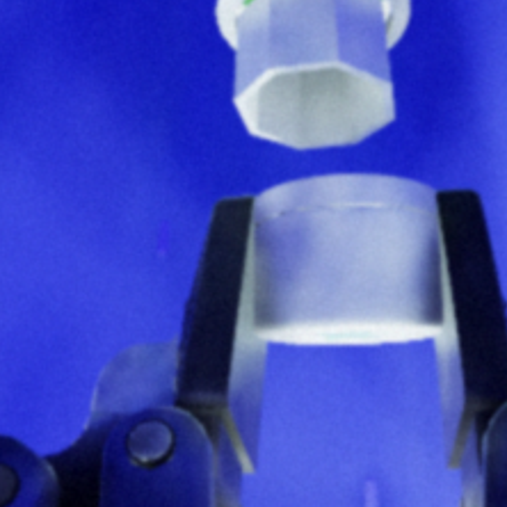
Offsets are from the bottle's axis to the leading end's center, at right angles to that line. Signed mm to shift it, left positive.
4.0 mm

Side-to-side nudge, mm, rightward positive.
-4.0 mm

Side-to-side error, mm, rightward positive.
4.0 mm

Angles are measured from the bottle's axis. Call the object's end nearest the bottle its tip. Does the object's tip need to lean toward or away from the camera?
It needs to lean away from the camera.

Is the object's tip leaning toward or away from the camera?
It's leaning toward the camera.

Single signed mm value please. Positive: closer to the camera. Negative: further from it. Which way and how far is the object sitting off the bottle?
-10.8
